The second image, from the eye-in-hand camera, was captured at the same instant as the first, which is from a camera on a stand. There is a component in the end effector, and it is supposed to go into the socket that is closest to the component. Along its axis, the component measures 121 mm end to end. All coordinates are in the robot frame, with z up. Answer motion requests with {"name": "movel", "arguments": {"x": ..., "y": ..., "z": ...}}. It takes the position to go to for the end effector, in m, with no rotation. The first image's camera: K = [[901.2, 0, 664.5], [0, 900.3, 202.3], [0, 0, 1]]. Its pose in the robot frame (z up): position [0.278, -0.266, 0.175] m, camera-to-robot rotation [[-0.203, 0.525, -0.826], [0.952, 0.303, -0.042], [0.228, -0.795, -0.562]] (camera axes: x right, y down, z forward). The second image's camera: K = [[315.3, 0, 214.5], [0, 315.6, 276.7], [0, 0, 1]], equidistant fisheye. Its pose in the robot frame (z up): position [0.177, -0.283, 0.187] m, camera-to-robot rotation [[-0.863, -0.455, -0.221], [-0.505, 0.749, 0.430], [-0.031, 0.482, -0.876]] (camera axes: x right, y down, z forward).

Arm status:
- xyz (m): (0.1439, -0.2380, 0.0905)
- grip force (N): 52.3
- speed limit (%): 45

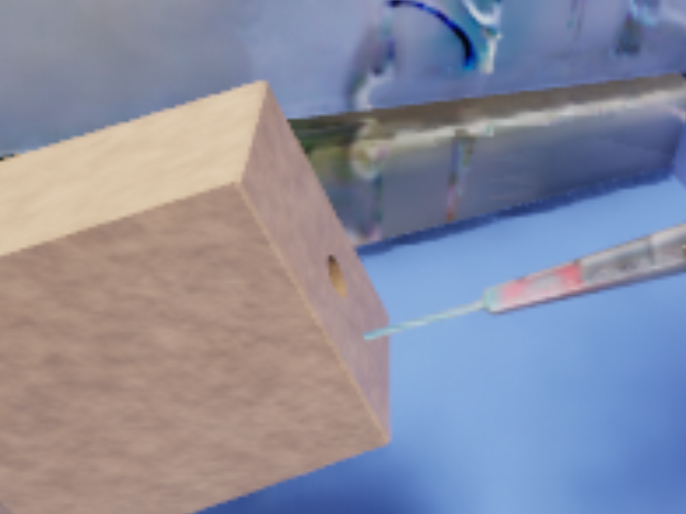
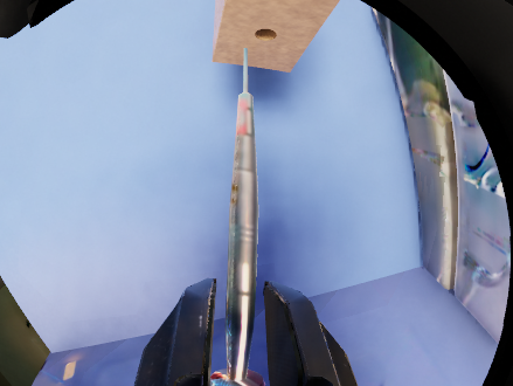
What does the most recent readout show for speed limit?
45%
